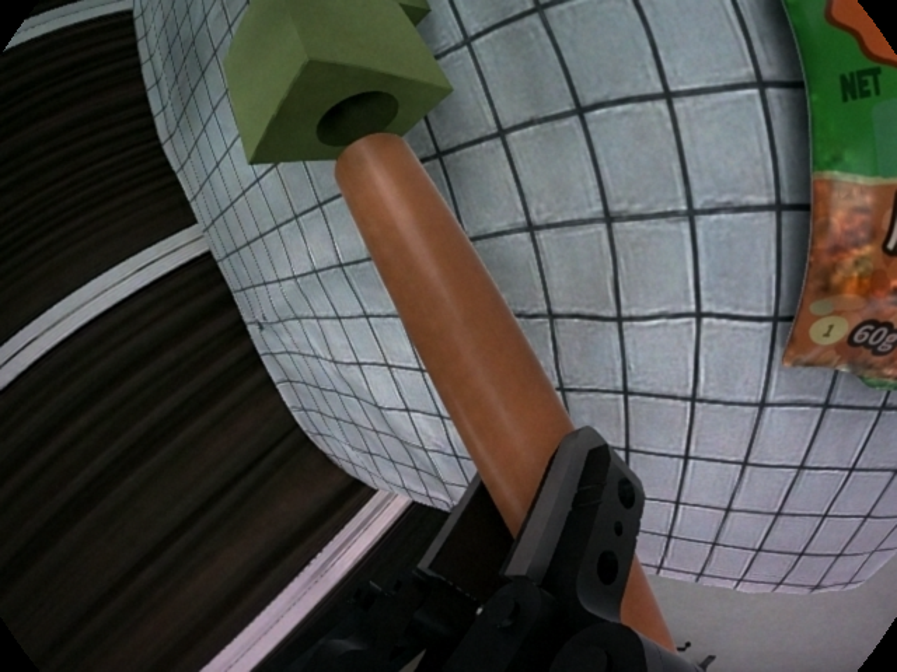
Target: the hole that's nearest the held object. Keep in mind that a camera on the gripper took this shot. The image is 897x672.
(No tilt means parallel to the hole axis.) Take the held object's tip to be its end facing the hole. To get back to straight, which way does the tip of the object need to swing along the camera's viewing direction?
Toward the camera

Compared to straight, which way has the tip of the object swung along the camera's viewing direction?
Away from the camera

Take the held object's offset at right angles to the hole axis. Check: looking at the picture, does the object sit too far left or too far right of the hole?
Too far left

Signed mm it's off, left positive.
1.6 mm
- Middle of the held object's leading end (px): (371, 162)
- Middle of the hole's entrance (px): (357, 120)
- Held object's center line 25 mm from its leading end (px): (401, 217)
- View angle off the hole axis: 56 degrees
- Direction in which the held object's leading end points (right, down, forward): [-0.45, -0.87, 0.22]
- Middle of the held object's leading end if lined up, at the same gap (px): (375, 160)
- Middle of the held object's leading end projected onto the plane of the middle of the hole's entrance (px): (353, 122)
